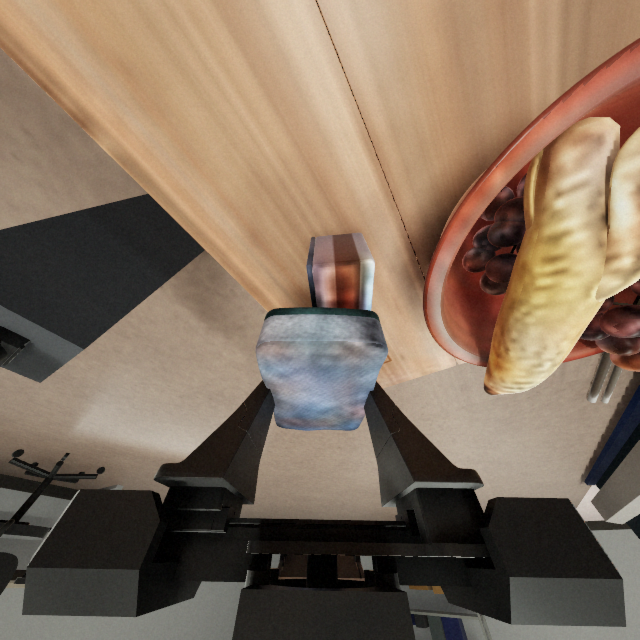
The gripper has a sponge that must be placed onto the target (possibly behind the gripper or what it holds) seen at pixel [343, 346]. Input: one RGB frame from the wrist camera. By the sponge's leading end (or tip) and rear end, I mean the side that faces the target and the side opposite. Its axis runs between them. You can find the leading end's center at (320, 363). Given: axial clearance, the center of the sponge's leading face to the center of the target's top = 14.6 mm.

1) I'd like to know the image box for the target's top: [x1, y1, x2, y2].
[305, 259, 376, 395]

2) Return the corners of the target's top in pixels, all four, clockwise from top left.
(305, 265), (376, 259), (366, 394), (325, 395)

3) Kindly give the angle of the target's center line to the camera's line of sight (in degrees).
47 degrees

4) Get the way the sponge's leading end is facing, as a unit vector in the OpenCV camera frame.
[0.01, -0.67, 0.74]

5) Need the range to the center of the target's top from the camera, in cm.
16.4 cm

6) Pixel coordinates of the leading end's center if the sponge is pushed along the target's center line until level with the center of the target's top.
(320, 349)

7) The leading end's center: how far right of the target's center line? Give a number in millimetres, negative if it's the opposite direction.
-18.0

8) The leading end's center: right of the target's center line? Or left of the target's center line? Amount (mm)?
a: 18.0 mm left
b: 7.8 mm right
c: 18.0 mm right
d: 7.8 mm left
a

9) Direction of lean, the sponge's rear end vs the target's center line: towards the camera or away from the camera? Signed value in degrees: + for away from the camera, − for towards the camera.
+3

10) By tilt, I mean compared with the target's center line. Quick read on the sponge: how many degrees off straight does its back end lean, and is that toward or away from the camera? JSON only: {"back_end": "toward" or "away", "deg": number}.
{"back_end": "away", "deg": 3}

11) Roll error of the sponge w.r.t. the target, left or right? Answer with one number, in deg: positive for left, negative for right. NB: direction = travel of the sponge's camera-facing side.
-7

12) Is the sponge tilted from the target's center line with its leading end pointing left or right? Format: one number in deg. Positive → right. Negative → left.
0

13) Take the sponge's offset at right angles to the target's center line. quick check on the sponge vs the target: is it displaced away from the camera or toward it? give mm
away from the camera, 2.3 mm

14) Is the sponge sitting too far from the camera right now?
Yes
